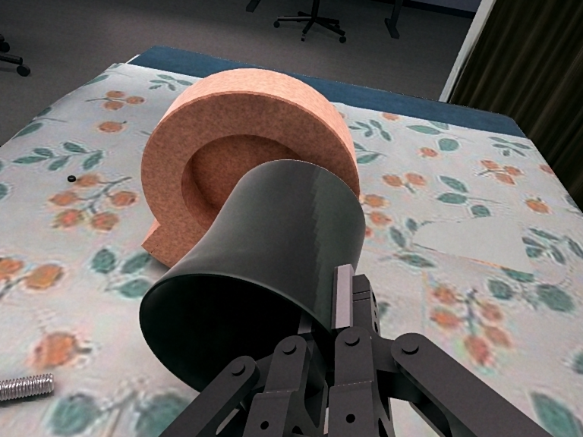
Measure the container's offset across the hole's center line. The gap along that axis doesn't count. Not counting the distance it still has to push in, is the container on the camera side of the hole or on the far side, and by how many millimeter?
On the far side, 1.7 mm.

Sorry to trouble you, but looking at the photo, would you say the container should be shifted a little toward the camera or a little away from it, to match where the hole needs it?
toward

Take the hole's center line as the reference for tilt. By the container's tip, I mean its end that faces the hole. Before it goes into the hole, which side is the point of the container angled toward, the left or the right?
It's angled toward the right.

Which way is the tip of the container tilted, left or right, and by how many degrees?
Right, 12.0 degrees

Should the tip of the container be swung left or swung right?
It should be swung left.

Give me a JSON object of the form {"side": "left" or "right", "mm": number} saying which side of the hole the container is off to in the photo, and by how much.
{"side": "right", "mm": 30.0}
